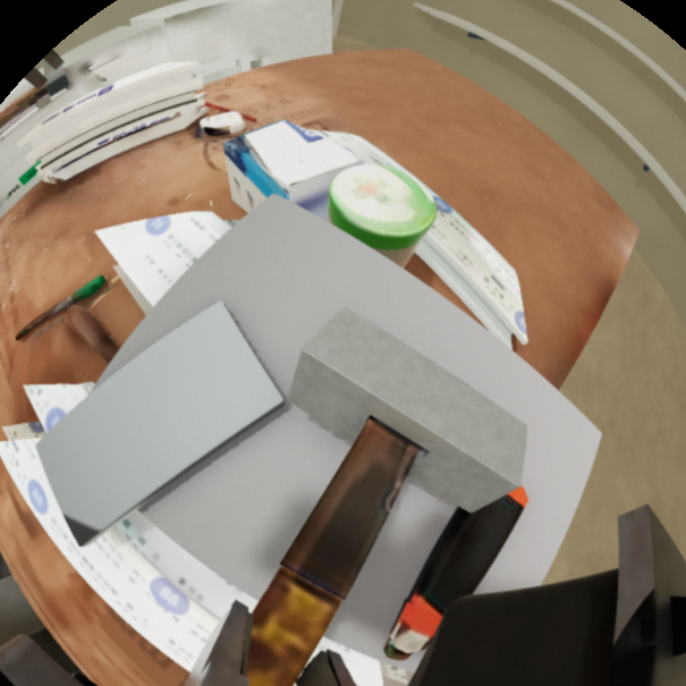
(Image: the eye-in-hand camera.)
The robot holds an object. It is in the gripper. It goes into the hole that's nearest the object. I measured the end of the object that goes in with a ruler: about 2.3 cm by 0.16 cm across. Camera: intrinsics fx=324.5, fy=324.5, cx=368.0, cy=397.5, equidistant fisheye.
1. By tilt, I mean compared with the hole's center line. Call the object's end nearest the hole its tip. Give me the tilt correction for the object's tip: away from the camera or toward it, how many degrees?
Away from the camera, 4.7°
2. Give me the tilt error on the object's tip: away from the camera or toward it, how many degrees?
Toward the camera, 4.7°
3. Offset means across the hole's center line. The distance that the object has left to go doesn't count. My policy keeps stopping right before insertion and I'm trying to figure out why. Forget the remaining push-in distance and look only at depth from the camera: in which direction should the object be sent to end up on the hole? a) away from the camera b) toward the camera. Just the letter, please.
a
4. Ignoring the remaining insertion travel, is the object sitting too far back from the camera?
No.
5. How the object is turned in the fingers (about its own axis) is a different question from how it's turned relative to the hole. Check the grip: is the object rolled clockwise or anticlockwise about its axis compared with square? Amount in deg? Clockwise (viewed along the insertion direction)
8.9 degrees anticlockwise
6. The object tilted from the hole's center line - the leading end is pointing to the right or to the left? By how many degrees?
0.9 degrees right
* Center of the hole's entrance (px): [397, 437]
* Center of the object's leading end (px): [393, 434]
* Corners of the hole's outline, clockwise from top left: [370, 414], [430, 452], [422, 458], [364, 422]
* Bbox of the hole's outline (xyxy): [364, 414, 430, 458]
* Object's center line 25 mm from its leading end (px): [365, 487]
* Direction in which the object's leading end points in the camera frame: [0.43, -0.67, 0.60]
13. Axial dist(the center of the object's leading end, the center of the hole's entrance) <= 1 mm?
Yes
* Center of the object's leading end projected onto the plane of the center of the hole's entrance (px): [394, 433]
